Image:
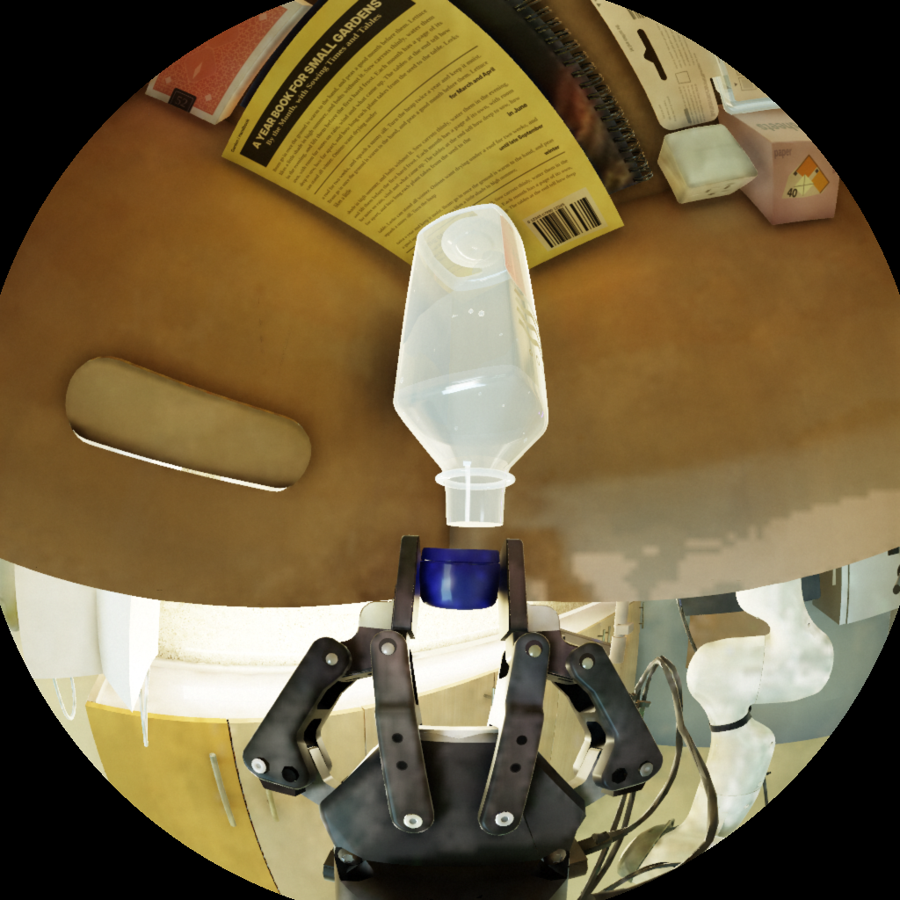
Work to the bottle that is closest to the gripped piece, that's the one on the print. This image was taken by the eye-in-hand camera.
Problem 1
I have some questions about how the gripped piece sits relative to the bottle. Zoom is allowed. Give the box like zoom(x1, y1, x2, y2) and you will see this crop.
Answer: zoom(390, 500, 550, 660)
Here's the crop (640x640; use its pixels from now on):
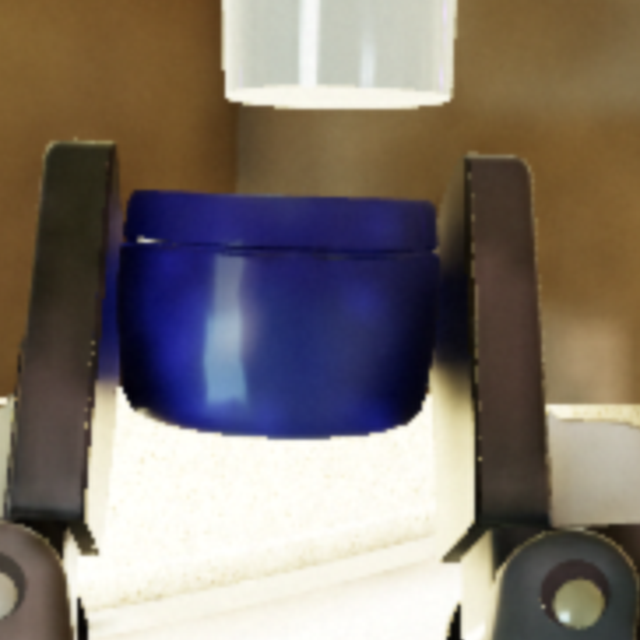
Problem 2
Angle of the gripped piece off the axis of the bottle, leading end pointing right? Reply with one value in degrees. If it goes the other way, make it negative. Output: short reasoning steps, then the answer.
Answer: Leading end at (282, 196)
20 mm back along its center line: (273, 396)
If it were straight, that would be at (276, 397)
The difference has a component of 2.6 px left
At about 10.33 px/mm, that's 2.6 / 10.33 = 0.3 mm
Its rear end leans asin(0.3 / 20) = 1° that way, so its leading end points right
Answer: +1
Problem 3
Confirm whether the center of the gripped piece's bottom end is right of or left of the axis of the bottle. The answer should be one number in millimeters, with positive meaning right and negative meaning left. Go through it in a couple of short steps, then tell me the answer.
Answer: Leading end at (282, 196), bottle at (337, 99)
Gap along the axis ≈ 10.1 mm
Pushed straight on, it lands at (284, 95)
Its miss has a component of 52.8 px left
Scale that way ≈ 10.0 px/mm
Offset = 52.8 / 10.0 = 5.3 mm
Answer: -5.3
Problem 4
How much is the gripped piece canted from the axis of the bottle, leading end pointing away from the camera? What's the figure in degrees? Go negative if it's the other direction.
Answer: -1
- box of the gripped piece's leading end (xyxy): [128, 189, 435, 200]
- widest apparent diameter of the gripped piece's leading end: 308 px
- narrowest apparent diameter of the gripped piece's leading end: 7 px
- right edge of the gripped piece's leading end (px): (436, 200)
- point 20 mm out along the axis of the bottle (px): (333, 295)
